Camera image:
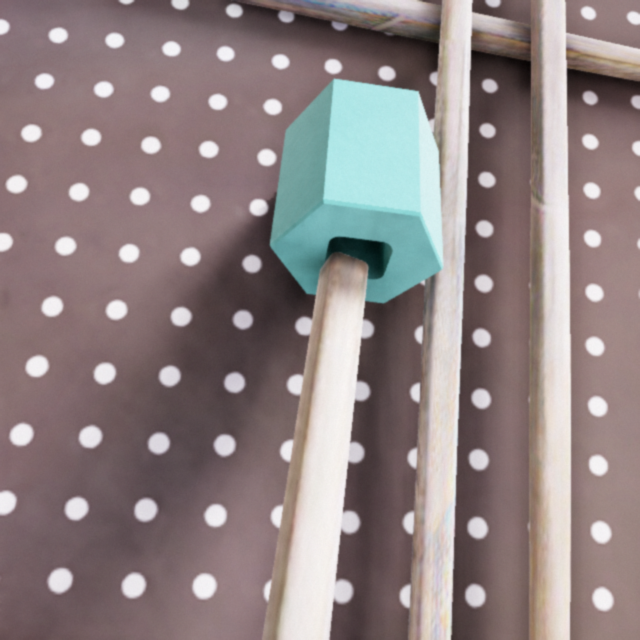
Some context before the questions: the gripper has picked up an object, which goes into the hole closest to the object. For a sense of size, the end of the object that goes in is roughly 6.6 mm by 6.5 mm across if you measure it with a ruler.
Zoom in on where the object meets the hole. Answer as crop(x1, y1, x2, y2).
crop(220, 180, 480, 440)
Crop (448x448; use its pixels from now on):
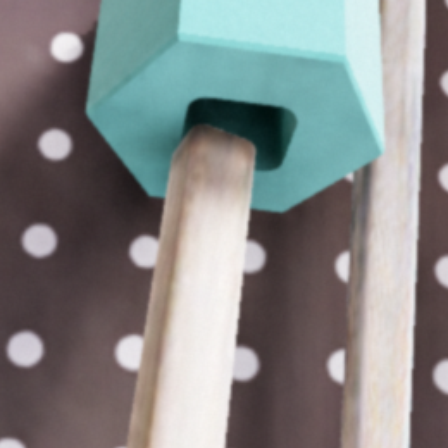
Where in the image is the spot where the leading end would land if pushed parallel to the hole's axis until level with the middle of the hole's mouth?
x=214, y=146
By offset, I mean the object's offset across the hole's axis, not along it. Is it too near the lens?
No
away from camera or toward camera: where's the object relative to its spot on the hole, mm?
away from camera, 1.8 mm
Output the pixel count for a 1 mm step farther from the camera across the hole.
6.6
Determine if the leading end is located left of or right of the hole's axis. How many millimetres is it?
2.0 mm left
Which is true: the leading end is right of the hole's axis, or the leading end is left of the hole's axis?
left
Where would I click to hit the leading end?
x=214, y=148
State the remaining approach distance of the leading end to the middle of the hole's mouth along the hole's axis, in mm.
0.3 mm
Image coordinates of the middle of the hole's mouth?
x=236, y=136
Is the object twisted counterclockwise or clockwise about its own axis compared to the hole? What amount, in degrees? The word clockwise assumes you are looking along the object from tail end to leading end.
16° clockwise
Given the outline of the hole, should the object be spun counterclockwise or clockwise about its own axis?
counterclockwise
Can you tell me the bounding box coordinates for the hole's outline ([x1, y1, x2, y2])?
[175, 94, 302, 173]
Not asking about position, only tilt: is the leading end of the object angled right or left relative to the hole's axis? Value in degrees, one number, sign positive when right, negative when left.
3
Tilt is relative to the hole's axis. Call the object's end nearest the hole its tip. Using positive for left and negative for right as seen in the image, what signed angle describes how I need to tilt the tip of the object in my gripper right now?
3°
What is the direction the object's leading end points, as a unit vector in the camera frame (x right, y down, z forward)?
[0.12, -0.83, 0.55]
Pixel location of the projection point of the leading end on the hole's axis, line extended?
x=236, y=138
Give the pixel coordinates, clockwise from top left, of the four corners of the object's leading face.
x=196, y=117, x=260, y=141, x=230, y=178, x=168, y=155
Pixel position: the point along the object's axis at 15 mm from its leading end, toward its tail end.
x=195, y=287
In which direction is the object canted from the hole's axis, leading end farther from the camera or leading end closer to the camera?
farther
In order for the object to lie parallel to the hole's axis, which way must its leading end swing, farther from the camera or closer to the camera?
closer
